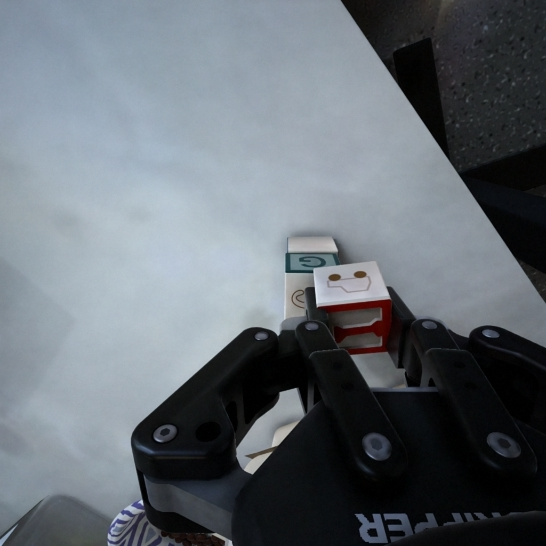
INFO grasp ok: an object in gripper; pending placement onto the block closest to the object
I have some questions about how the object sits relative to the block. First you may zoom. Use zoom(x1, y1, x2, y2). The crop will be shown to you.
zoom(260, 180, 490, 410)
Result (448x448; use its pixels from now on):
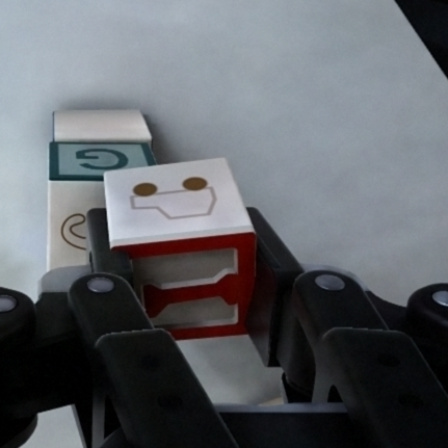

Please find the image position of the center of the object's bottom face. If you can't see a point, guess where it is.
(167, 211)

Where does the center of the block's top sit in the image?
(103, 231)

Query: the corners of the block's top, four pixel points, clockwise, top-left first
(47, 178), (165, 179), (156, 281), (46, 279)

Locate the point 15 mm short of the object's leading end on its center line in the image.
(176, 249)

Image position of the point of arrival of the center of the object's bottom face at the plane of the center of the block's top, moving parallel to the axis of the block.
(165, 205)

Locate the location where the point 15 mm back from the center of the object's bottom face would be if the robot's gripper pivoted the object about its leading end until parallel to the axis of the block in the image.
(177, 238)

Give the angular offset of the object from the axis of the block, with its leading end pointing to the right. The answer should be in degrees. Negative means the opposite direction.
3.7

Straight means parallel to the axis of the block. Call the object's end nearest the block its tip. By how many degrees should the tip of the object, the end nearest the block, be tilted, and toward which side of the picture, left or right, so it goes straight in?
3.7° to the left

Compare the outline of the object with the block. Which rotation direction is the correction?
Clockwise

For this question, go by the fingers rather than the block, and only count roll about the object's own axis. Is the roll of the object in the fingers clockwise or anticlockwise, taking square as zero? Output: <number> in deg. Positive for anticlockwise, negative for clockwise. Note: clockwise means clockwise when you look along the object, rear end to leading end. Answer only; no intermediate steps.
8.9

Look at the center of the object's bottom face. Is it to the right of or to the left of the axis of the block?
Right

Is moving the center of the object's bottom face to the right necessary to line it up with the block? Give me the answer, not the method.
No

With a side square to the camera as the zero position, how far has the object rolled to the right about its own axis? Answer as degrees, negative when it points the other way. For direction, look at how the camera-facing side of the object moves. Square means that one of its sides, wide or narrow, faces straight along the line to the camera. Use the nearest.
6.3

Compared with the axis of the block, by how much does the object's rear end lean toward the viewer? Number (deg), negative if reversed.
-10.3

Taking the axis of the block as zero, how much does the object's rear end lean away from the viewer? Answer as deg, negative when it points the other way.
10.3

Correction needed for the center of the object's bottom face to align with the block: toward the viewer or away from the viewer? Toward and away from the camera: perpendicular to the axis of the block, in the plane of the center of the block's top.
Away

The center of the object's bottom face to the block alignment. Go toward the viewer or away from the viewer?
Away

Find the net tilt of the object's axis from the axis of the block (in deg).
10.9
